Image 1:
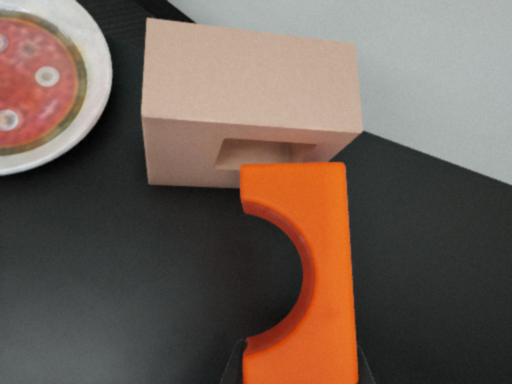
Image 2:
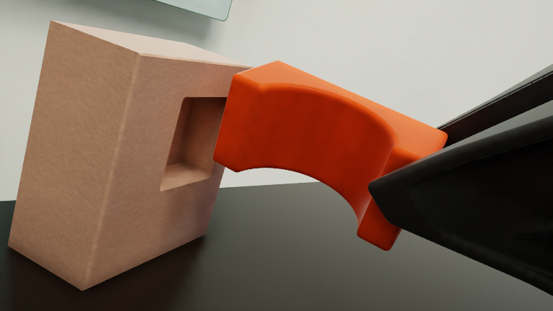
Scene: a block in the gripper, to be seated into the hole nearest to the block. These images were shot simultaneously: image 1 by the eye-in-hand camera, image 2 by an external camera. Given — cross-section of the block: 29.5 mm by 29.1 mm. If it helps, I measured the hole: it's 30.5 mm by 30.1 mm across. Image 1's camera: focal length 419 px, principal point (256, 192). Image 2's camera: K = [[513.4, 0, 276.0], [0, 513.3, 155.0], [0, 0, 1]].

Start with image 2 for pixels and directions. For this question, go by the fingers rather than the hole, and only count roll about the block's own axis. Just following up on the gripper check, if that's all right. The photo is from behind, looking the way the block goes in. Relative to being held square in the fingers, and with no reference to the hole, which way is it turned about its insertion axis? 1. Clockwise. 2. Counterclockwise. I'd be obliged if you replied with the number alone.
1
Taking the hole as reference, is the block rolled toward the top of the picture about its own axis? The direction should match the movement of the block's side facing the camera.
no
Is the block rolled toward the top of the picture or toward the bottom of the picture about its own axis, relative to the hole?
down
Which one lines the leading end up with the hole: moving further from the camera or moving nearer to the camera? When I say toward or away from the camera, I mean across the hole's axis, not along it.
nearer
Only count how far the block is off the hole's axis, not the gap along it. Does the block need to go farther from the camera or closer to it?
Closer to the camera, by 1.4 mm.
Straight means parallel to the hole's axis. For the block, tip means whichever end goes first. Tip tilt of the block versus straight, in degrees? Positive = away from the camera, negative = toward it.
-2°
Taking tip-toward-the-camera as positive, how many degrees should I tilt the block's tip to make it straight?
-2 degrees
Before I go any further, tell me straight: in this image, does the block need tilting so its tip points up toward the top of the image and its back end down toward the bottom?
No
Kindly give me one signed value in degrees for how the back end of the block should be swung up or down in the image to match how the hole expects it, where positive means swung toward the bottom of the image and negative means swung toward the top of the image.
-4°
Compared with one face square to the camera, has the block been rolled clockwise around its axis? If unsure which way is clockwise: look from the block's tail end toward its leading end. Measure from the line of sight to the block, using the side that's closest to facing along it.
no
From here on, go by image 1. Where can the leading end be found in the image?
(288, 173)
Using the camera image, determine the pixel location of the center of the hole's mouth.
(261, 157)
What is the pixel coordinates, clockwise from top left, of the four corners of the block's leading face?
(239, 162), (346, 160), (327, 182), (243, 184)
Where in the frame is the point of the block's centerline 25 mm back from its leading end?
(291, 255)
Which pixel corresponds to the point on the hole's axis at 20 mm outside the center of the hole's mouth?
(262, 214)
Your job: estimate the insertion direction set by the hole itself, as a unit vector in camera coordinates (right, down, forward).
[-0.02, -0.97, 0.26]
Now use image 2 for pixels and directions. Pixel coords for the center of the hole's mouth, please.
(198, 141)
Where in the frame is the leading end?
(244, 107)
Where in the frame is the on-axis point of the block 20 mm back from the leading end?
(298, 133)
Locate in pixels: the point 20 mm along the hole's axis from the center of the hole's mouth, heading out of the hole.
(250, 163)
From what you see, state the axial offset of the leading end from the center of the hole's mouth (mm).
10.3 mm
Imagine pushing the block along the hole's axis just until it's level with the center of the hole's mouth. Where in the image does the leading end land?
(218, 97)
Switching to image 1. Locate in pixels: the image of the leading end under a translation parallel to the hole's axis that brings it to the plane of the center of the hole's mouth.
(287, 142)
